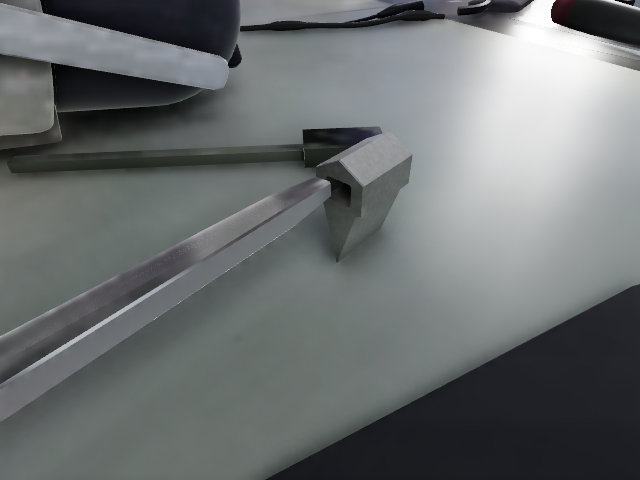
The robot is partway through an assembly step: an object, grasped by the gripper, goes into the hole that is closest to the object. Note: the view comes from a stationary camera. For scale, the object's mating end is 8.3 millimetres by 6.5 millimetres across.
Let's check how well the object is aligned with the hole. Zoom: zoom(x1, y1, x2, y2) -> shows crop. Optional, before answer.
zoom(230, 120, 360, 250)
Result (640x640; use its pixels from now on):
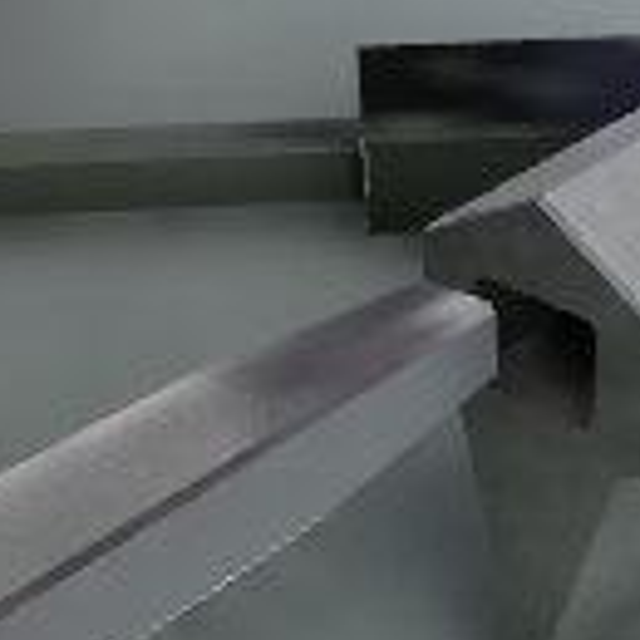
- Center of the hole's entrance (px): (532, 352)
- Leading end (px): (457, 327)
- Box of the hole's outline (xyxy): [472, 270, 597, 435]
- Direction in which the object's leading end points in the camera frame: [0.67, -0.47, 0.58]
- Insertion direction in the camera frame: [0.66, -0.47, 0.58]
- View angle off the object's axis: 50°

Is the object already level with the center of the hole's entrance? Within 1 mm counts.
No
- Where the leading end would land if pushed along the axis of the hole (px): (513, 294)
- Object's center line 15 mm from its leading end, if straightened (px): (267, 442)

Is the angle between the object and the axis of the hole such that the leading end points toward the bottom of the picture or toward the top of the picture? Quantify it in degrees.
0°

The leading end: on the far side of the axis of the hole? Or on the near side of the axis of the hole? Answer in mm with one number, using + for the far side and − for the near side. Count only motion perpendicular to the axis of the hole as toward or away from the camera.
-1.2
